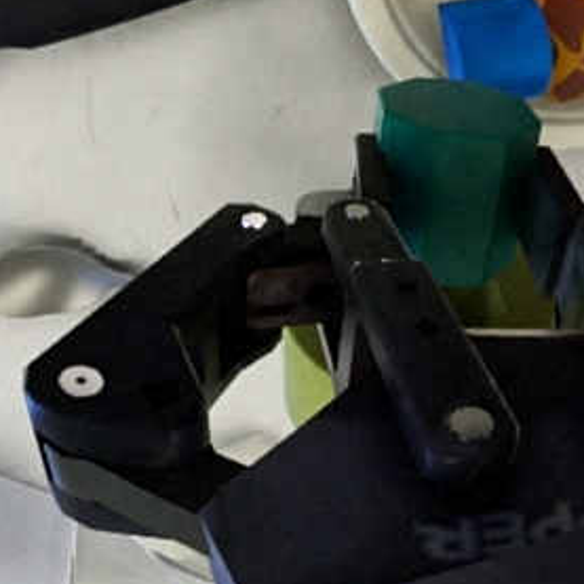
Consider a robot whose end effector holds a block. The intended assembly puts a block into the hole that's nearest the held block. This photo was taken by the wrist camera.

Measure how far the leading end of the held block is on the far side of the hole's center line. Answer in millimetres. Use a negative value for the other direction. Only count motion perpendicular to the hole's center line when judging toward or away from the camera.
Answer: -2.2
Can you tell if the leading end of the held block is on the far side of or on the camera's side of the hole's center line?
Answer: camera's side
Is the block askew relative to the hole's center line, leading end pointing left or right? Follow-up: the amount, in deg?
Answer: 2° left
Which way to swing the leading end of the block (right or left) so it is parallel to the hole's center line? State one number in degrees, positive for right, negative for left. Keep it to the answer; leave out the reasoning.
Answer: 2
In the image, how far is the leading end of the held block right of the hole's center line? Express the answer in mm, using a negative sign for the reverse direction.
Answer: 0.3
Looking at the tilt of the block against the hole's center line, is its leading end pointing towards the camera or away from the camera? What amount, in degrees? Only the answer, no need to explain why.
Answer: 5° towards
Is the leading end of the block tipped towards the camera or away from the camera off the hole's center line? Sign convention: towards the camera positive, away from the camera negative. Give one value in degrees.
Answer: 5
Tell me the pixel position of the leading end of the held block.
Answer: (437,246)
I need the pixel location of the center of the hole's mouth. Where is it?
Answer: (429,293)
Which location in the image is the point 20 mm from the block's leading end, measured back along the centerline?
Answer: (448,178)
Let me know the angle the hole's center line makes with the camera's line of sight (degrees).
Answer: 49
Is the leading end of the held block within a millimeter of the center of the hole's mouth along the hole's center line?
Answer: no
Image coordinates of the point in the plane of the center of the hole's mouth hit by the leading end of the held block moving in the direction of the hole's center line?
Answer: (429,298)
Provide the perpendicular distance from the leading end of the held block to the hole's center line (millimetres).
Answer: 2.2
